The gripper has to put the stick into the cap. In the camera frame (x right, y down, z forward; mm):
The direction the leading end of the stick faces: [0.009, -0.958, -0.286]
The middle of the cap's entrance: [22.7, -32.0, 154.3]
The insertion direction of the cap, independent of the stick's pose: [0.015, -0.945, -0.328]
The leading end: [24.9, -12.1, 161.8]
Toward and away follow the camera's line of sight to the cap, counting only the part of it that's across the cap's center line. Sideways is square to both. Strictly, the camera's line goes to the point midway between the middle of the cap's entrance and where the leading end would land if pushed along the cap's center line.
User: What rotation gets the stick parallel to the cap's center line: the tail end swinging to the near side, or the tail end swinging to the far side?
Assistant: far side

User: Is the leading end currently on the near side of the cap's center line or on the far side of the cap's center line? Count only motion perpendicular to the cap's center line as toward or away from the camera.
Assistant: far side

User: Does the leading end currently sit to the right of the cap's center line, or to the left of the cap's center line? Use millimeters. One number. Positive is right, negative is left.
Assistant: 2

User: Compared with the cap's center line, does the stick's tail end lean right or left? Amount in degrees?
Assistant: right, 1°
